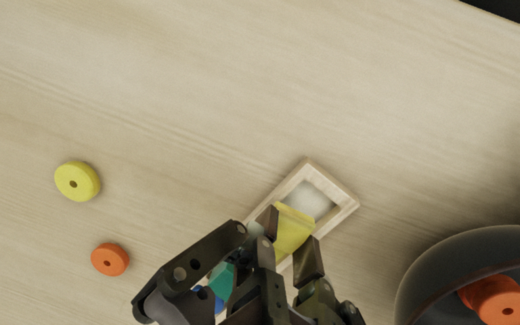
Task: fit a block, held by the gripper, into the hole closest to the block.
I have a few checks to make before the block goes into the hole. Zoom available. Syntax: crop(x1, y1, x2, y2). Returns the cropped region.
crop(220, 145, 400, 325)
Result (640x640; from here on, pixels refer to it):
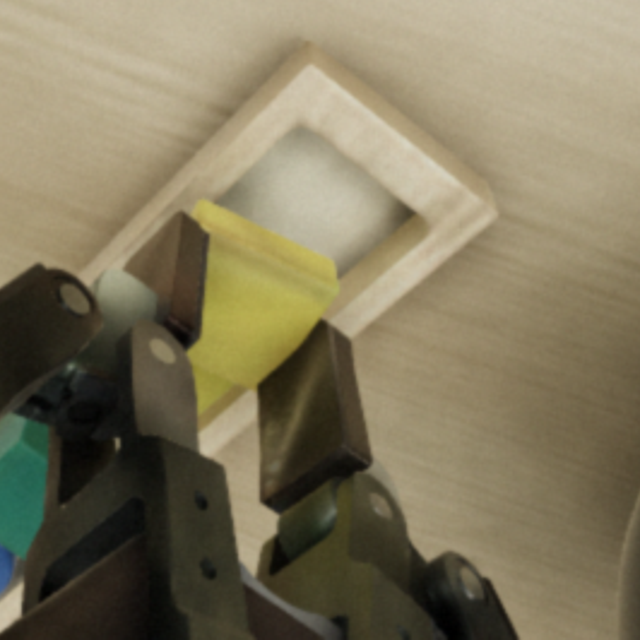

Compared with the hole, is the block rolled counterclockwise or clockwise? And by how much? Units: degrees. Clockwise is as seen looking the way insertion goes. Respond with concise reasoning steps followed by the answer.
Across its leading end, its midline runs from (165, 251) to (298, 313)
Matched to the hole, that would run from (174, 240) to (289, 323)
So it's rolled about 12° counterclockwise
Answer: Counterclockwise, 12 degrees

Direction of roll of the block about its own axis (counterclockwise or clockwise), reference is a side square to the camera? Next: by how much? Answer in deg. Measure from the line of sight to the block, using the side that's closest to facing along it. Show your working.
Across its leading end, its midline runs from (165, 251) to (298, 313)
Square to the camera, that would run from (157, 282) to (308, 283)
So it's rolled about 29° clockwise
Answer: Clockwise, 29 degrees

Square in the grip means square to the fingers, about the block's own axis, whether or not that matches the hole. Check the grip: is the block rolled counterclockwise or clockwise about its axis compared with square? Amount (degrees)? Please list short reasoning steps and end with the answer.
Across its leading end, its midline runs from (165, 251) to (298, 313)
Square in the fingers, that would run from (175, 239) to (288, 324)
So it's rolled about 13° counterclockwise
Answer: Counterclockwise, 13 degrees

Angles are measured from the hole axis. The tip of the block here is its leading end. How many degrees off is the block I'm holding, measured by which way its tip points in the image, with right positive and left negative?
-3°

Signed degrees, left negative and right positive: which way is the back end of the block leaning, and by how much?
+3°

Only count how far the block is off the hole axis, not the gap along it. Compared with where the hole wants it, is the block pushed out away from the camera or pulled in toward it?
Pushed out

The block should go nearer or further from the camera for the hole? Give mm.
Nearer, 7.3 mm.

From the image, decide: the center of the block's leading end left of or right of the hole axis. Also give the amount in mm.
Left, 15.8 mm
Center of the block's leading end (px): (232, 282)
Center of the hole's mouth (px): (306, 232)
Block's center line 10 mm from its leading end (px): (232, 311)
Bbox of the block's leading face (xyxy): [133, 195, 336, 364]
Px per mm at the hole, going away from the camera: 3.8
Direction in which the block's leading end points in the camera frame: [0.08, -0.38, 0.92]
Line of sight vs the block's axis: 36 degrees
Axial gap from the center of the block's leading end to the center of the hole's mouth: 9.8 mm
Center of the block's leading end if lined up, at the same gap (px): (307, 258)
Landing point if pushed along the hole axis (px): (234, 256)
